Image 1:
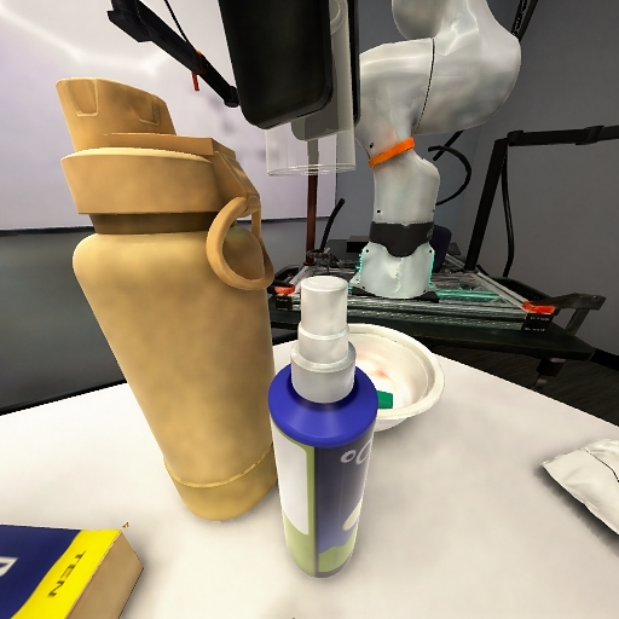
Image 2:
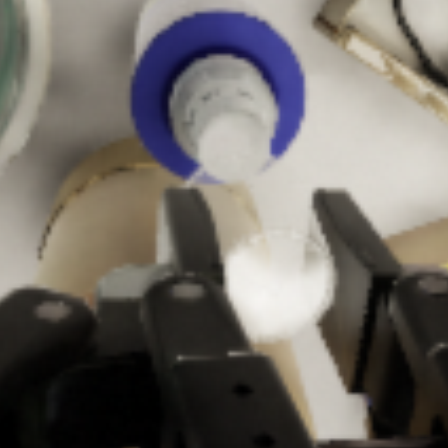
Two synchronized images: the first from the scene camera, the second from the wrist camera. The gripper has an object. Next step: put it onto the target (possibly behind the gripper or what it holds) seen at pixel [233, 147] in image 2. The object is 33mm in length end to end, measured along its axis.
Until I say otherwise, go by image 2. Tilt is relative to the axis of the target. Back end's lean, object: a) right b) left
a
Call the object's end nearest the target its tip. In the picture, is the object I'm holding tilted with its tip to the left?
Yes
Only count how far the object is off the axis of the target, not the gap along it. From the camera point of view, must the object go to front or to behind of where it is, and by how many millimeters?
To front, 4.5 mm
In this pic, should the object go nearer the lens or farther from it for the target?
Nearer
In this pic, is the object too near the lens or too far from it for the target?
Too far
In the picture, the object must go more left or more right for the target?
More right
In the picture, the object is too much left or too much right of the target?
Too much left
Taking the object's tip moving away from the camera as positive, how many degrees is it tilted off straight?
-2°
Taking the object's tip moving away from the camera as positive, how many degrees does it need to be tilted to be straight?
2°
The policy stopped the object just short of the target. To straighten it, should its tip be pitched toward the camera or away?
Its tip should be pitched away from the camera.
